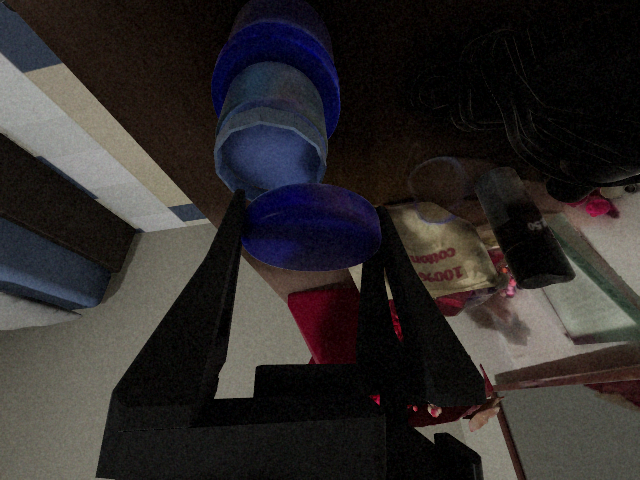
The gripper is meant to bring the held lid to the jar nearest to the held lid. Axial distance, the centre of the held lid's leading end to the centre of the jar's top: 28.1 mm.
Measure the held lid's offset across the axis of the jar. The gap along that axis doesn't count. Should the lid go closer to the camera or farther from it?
Closer
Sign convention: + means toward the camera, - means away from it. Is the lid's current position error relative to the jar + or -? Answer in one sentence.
The error is -.
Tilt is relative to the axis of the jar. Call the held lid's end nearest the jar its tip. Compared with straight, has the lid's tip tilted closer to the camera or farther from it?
Closer to the camera.
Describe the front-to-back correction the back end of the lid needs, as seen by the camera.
Leaning toward the camera
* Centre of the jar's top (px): (271, 171)
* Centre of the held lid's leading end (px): (311, 222)
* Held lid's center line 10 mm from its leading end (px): (310, 242)
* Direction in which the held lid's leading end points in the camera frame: [-0.02, -0.88, 0.47]
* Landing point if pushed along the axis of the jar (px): (309, 177)
